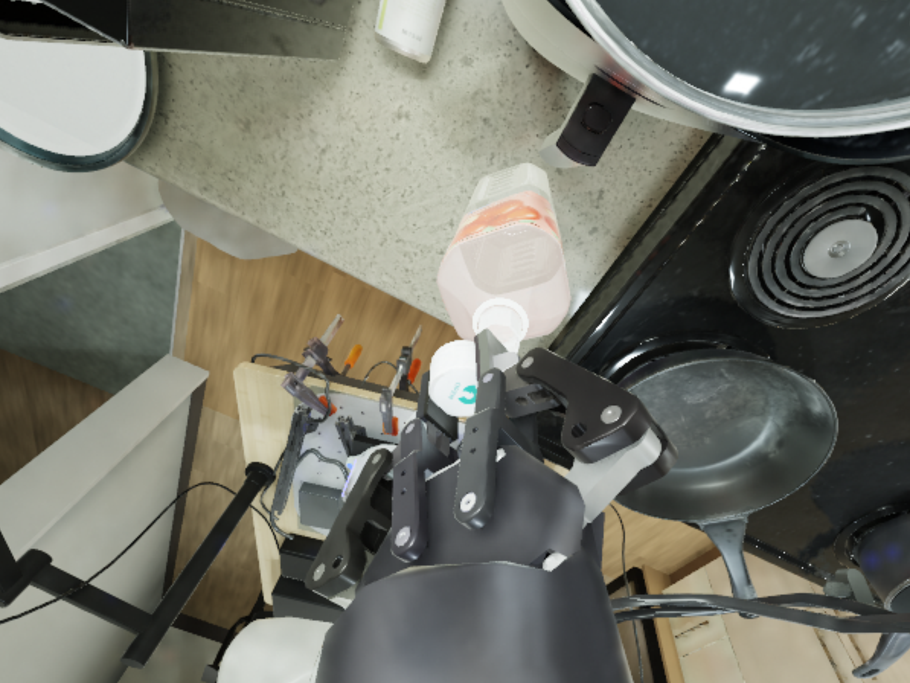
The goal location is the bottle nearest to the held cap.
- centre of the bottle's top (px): (497, 341)
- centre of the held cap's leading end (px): (462, 366)
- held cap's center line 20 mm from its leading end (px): (462, 390)
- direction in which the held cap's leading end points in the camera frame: [-0.02, -0.54, 0.84]
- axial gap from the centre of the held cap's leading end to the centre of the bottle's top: 25.0 mm
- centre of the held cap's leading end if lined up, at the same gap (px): (494, 367)
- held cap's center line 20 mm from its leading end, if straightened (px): (456, 391)
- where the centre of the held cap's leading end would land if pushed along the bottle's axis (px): (468, 340)
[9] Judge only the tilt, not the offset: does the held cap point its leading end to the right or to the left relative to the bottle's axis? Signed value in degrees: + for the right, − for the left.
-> -8
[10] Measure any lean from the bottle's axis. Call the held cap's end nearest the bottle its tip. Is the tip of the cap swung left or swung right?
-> It's swung left.
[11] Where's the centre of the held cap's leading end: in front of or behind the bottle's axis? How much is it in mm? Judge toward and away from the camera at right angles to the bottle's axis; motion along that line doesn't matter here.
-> behind, 2.7 mm
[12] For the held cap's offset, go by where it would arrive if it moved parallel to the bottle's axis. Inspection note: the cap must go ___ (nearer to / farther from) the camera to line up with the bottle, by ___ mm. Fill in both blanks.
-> Nearer to, 2.7 mm
